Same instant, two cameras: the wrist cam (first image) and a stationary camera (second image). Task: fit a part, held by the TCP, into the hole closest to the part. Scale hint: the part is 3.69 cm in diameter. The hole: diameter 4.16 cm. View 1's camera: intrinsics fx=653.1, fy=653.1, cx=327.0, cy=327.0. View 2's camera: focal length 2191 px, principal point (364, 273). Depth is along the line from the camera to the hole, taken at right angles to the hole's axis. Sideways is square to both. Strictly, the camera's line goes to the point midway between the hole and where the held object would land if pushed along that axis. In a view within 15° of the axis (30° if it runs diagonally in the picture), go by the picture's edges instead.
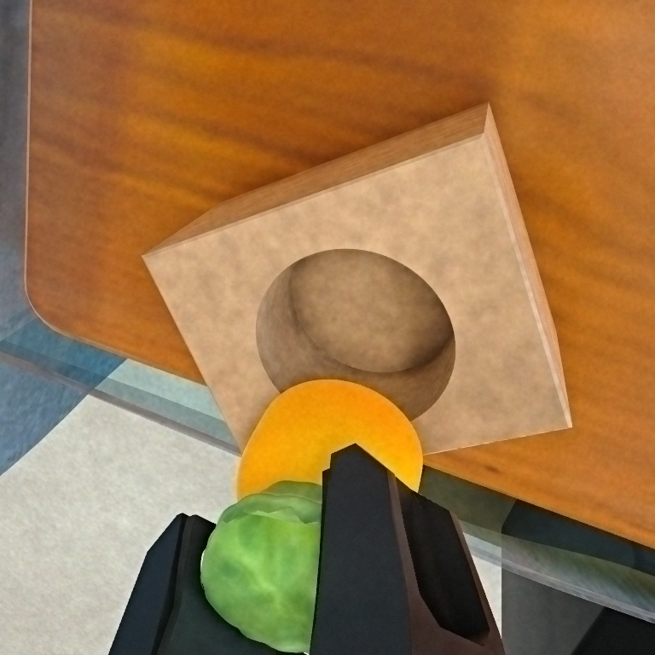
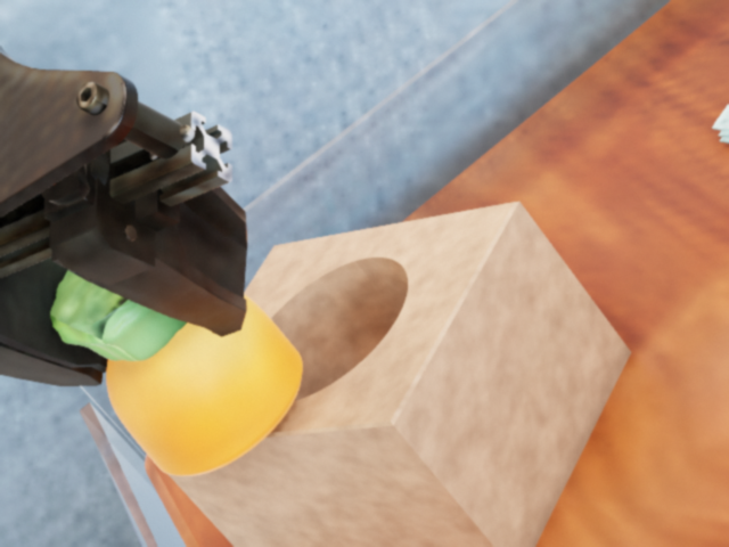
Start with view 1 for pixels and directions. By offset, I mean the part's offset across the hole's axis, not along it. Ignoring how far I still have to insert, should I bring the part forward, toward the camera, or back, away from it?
I should bring it forward.
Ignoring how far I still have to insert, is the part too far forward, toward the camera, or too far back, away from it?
It's too far back.
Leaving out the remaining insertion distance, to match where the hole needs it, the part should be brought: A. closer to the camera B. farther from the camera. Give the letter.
A
